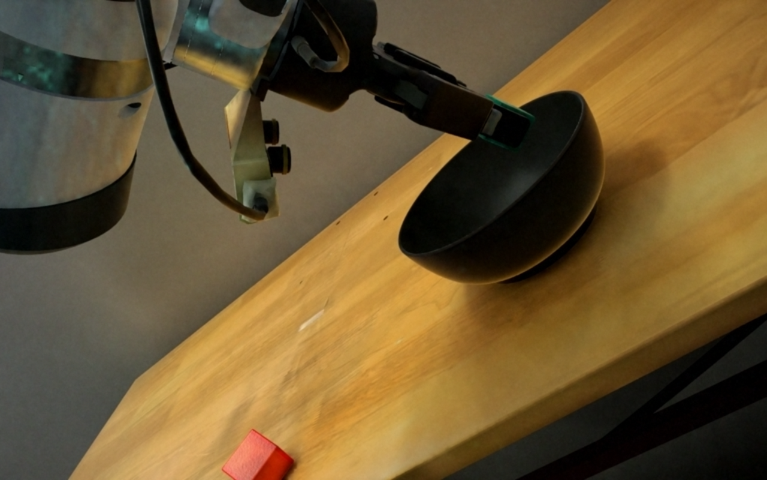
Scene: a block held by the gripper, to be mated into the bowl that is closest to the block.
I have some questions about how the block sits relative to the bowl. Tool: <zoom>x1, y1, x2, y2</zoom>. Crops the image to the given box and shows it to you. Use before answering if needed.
<zoom>300, 0, 750, 450</zoom>
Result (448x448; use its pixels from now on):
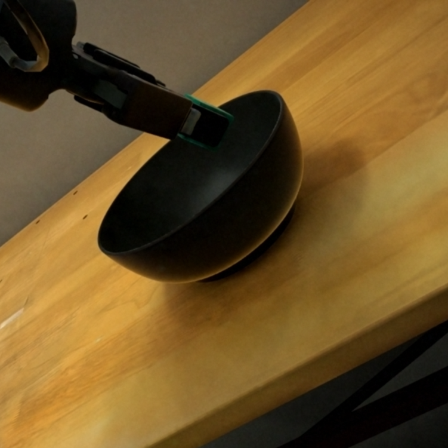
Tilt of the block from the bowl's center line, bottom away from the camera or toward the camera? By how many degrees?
Away, 13 degrees
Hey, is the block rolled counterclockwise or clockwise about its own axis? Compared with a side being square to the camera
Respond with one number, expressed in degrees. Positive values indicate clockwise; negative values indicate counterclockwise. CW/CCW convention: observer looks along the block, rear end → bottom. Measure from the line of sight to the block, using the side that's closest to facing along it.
4
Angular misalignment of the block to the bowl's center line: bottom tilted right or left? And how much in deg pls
Right, 23 degrees
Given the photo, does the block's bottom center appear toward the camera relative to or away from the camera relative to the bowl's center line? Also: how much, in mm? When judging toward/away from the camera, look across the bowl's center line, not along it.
Can't tell exactly from this view: somewhere between 12.0 mm toward and 2.0 mm toward. I'd look again from closer, or from another side.
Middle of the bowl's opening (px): (183, 170)
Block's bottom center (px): (217, 129)
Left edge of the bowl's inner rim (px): (99, 240)
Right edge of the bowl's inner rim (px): (273, 93)
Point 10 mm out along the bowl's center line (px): (174, 160)
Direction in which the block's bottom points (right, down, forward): [0.89, 0.28, 0.37]
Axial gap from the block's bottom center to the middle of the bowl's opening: 8.4 mm
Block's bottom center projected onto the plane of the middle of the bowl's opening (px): (224, 138)
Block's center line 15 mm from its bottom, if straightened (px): (204, 114)
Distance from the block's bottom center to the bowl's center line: 37.7 mm
